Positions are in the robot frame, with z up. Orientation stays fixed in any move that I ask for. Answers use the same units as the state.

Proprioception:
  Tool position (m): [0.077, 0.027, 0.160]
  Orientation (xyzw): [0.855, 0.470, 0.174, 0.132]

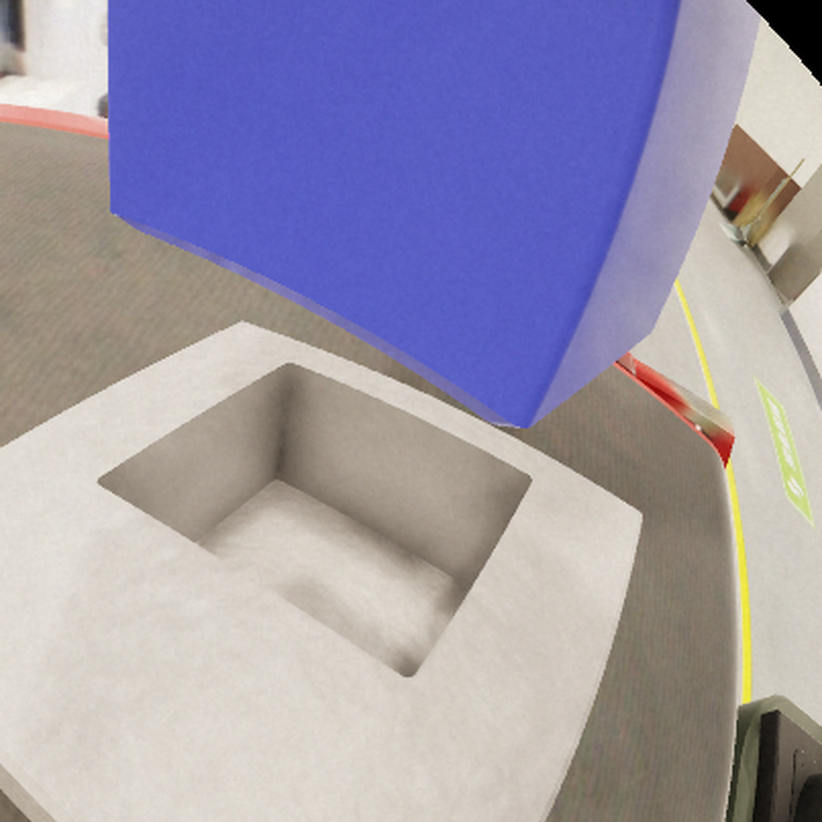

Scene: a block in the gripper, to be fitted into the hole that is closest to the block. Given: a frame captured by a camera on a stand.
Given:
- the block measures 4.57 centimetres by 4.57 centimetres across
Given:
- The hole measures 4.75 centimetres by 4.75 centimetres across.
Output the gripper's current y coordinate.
0.027
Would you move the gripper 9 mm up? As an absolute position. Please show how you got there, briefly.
Now at [0.077, 0.027, 0.160]
Move by [0.000, 0.000, 0.009]
x: 0.077 + 0.000 = 0.077
y: 0.027 + 0.000 = 0.027
z: 0.160 + 0.009 = 0.169
Final answer: [0.077, 0.027, 0.169]
